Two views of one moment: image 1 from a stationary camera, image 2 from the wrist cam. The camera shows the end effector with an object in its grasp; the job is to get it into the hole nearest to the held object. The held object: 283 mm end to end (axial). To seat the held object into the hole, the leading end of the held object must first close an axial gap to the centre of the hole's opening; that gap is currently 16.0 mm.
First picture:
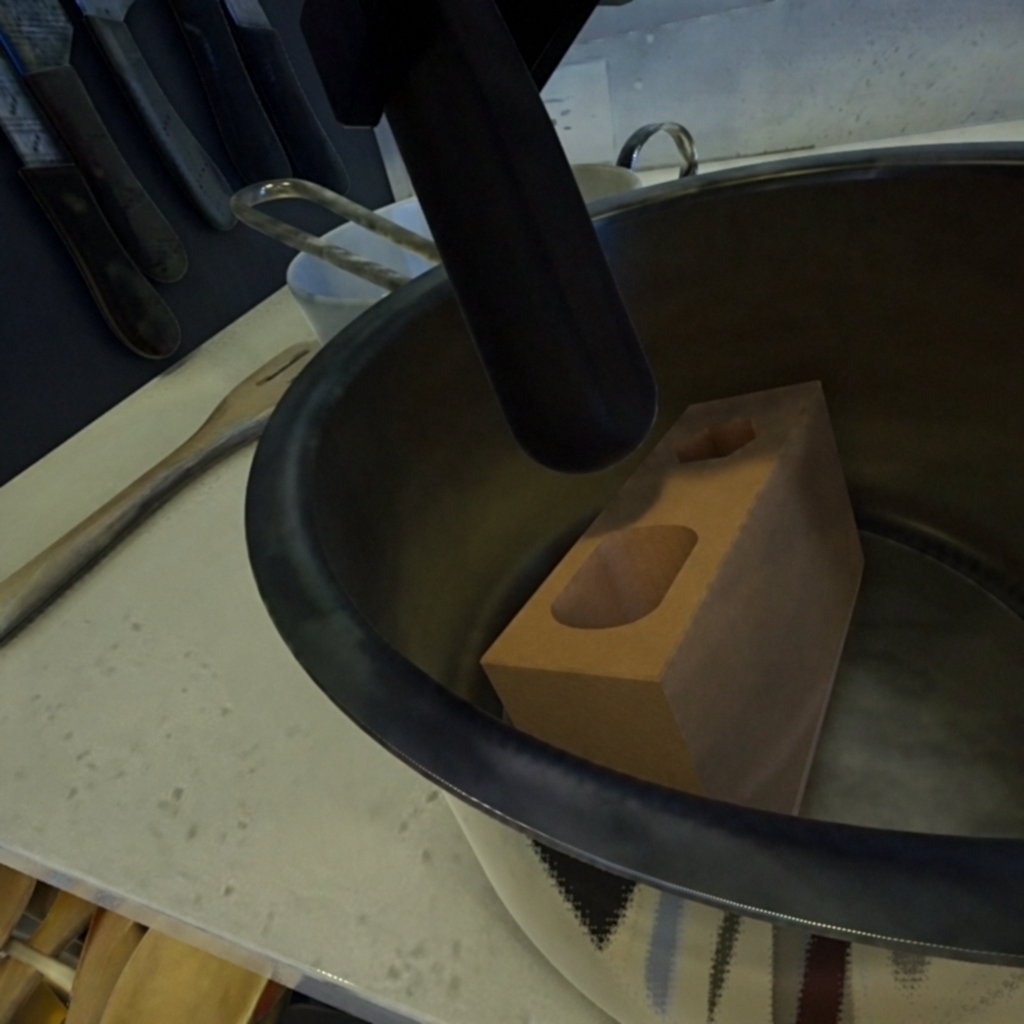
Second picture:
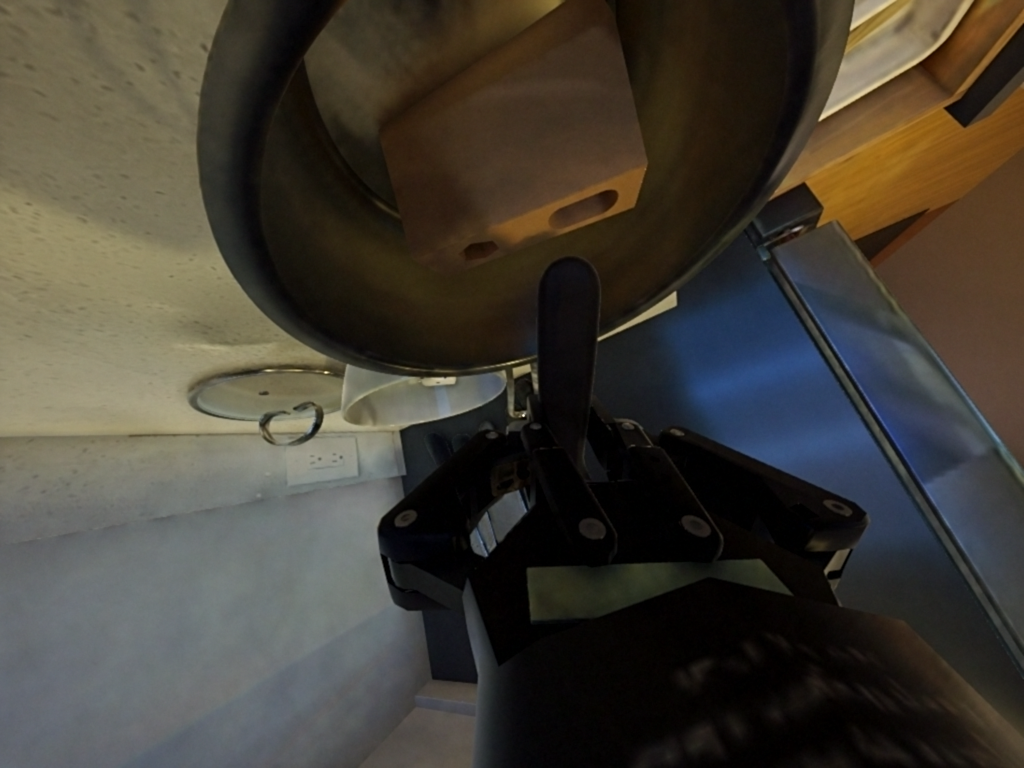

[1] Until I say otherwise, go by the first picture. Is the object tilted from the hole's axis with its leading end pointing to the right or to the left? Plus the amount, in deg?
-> Right, 1.0°
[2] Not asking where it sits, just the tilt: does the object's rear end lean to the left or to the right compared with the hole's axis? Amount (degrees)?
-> Left, 1.0°
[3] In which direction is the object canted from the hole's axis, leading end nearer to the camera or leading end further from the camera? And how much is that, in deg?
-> Nearer, 20.8°
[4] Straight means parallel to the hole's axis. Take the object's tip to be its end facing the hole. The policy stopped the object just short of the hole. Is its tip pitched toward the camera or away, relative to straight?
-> Its tip is pitched toward the camera.
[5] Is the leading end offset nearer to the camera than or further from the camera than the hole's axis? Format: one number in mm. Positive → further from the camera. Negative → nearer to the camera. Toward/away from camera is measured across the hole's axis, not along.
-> 8.7
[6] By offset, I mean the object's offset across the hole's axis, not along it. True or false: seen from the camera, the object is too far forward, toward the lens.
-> False
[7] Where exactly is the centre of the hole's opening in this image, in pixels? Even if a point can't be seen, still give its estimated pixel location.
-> (624, 572)
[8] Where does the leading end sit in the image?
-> (609, 468)
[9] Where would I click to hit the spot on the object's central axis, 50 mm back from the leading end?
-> (500, 209)
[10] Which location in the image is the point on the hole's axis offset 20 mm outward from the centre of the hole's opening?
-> (584, 474)
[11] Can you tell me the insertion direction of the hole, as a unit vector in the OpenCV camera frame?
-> [0.40, 0.85, 0.36]
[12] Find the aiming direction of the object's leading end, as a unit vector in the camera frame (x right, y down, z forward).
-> [0.39, 0.92, 0.01]
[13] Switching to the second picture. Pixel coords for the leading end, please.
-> (569, 255)
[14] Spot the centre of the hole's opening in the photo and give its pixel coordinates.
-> (582, 211)
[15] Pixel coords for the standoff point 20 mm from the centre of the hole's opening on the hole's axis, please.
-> (593, 255)
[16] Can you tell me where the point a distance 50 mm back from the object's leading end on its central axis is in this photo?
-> (566, 361)
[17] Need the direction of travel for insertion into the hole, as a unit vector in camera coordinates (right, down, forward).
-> [-0.25, -0.97, -0.05]
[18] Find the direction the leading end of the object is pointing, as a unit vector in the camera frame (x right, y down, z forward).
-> [-0.03, -0.94, -0.33]
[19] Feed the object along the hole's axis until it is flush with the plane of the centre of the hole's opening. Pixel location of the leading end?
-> (561, 220)
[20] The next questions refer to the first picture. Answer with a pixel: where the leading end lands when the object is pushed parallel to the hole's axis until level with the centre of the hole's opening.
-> (638, 542)
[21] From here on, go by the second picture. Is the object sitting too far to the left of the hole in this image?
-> Yes
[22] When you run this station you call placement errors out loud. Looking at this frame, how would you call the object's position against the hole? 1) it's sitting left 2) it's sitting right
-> 1
